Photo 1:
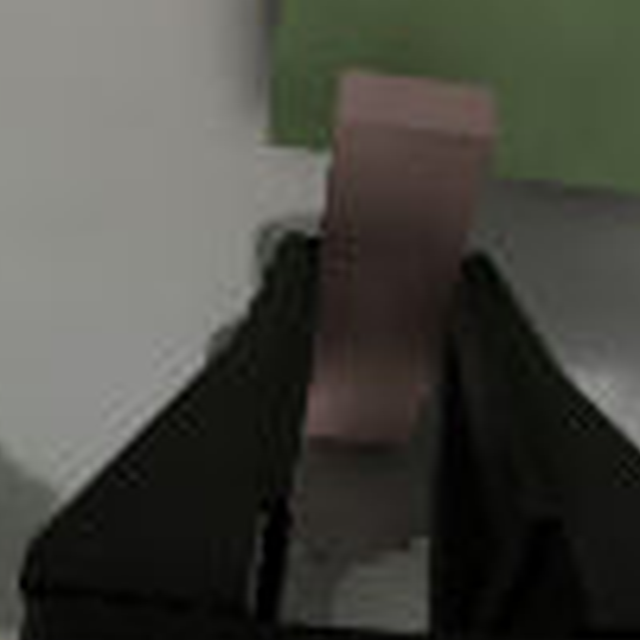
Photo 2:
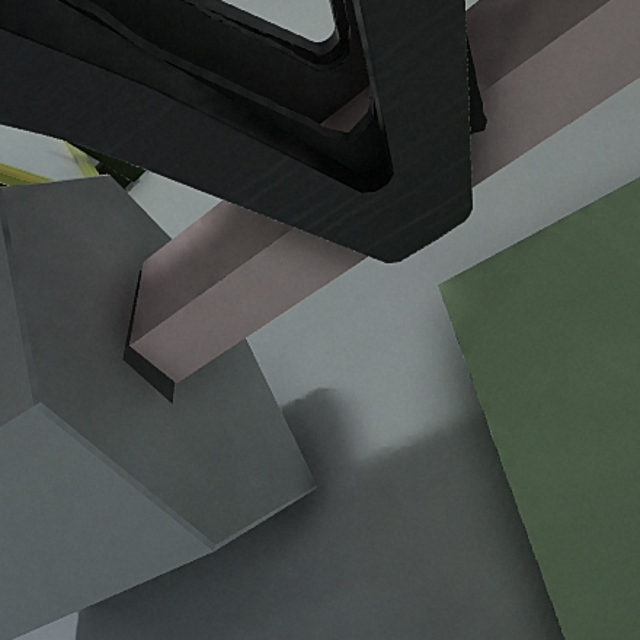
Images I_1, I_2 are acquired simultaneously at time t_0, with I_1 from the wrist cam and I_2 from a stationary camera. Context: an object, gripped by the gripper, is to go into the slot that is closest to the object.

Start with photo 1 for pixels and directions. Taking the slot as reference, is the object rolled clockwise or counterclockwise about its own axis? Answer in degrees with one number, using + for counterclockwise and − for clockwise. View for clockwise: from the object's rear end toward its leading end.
1
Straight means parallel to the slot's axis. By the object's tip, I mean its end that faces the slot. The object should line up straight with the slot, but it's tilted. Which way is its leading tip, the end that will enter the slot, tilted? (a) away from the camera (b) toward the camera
a
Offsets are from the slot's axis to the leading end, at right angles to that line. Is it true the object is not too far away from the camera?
Yes
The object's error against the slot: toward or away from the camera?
Toward
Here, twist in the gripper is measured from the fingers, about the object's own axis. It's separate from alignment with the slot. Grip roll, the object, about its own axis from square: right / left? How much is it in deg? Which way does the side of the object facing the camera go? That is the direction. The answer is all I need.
1° left
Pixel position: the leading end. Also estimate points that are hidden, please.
(353,418)
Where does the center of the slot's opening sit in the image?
(351,417)
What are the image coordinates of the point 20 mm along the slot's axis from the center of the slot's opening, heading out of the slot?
(364,348)
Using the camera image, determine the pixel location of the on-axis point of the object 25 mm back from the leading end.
(370,337)
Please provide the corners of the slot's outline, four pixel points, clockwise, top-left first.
(295,387), (410,400), (408,447), (290,434)
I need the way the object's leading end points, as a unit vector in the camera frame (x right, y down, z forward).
[-0.11, 0.64, 0.76]
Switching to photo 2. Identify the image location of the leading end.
(158,319)
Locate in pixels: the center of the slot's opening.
(155,332)
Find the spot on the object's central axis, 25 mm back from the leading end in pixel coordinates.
(294,221)
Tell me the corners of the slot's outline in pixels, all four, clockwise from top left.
(139,269), (182,311), (172,404), (122,359)
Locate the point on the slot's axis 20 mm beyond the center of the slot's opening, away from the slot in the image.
(265,264)
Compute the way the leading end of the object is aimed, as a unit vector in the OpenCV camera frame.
[-0.71, 0.55, 0.44]
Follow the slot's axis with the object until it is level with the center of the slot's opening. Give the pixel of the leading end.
(147,326)
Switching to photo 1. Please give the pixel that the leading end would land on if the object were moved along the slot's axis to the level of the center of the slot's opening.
(352,425)
